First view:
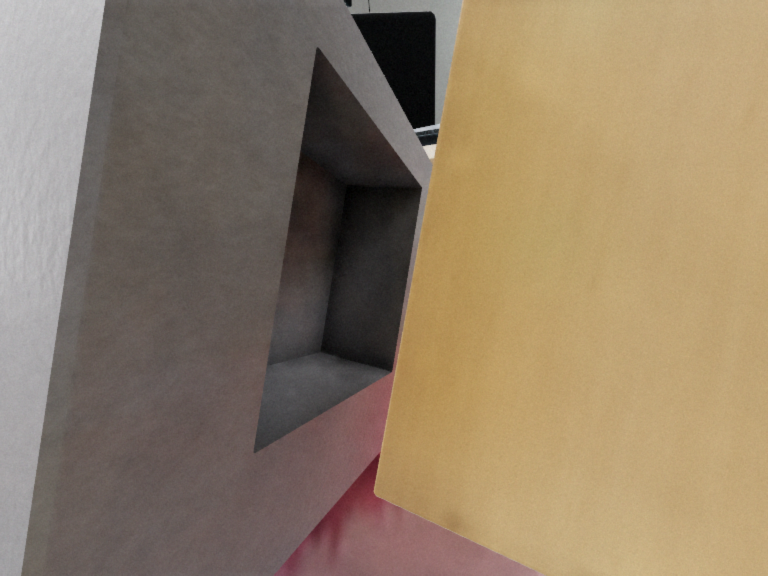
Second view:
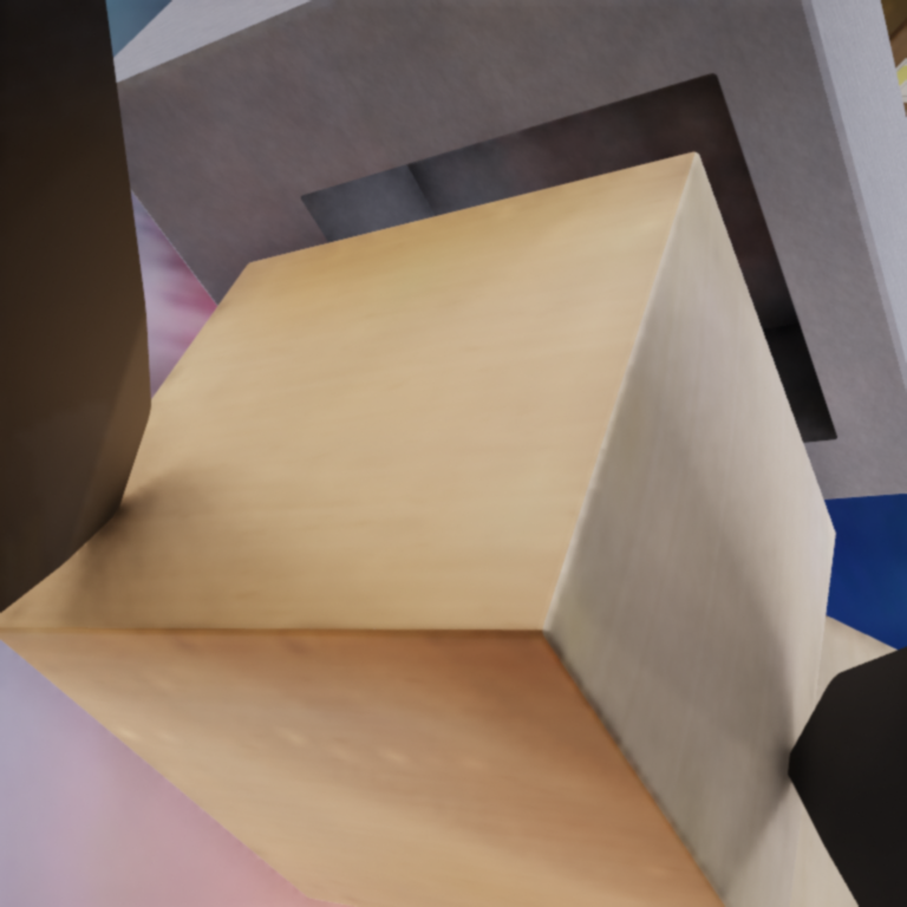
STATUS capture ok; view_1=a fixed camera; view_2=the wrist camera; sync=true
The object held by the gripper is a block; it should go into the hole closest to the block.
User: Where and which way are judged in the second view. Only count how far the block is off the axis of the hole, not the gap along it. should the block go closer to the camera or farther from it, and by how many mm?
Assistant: farther from the camera, 4.7 mm
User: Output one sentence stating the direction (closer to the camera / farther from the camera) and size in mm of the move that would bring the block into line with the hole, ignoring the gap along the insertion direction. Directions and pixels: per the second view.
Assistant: Move it 4.7 mm farther from the camera.
